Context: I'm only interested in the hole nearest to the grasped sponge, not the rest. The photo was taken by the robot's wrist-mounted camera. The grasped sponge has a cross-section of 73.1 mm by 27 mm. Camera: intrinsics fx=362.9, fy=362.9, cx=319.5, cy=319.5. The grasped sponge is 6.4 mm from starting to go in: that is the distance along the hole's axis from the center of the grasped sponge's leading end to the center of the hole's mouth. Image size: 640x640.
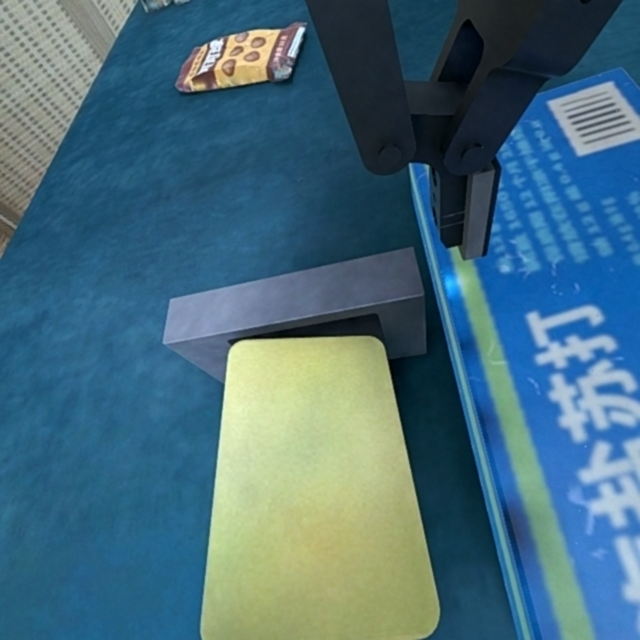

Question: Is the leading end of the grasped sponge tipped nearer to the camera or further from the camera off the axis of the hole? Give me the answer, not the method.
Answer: further
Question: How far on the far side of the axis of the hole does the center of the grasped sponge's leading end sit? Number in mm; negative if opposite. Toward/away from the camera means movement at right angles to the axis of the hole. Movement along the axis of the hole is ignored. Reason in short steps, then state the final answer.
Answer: Leading end at (306, 351), hole at (307, 340)
Gap along the axis ≈ 6.4 mm
Pushed straight in, it lands at (306, 340)
Its miss has a component of 0.2 px nearer to the camera
Scale that way ≈ 0.88 px/mm
Offset = 0.2 / 0.88 = 0.2 mm
=> -0.2
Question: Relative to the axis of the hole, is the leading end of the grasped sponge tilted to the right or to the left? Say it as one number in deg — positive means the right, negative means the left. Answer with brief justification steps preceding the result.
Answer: Leading end at (306, 351)
50 mm back along its center line: (312, 451)
If it were straight, that would be at (311, 455)
The difference has a component of 1.2 px to the right
At about 2.35 px/mm, that's 1.2 / 2.35 = 0.5 mm
Its rear end leans asin(0.5 / 50) = 1° that way, so its leading end points to the left
=> -1
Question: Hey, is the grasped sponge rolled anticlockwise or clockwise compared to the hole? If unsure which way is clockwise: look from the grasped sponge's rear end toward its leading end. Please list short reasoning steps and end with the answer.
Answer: Across its leading end, its midline runs from (240, 353) to (371, 349)
Matched to the hole, that would run from (245, 364) to (371, 337)
So it's rolled about 18° clockwise
=> clockwise
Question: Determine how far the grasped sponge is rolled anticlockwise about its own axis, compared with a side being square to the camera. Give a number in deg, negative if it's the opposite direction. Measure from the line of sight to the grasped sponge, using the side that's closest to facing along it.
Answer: -2
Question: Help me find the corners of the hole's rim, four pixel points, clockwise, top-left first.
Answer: (225, 340), (377, 312), (385, 340), (251, 362)
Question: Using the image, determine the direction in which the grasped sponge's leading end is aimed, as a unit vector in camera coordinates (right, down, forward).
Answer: [-0.07, -0.79, 0.61]
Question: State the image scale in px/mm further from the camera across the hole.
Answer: 0.9
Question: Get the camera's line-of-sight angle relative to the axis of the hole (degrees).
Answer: 63°
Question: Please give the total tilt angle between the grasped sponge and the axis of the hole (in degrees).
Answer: 8°
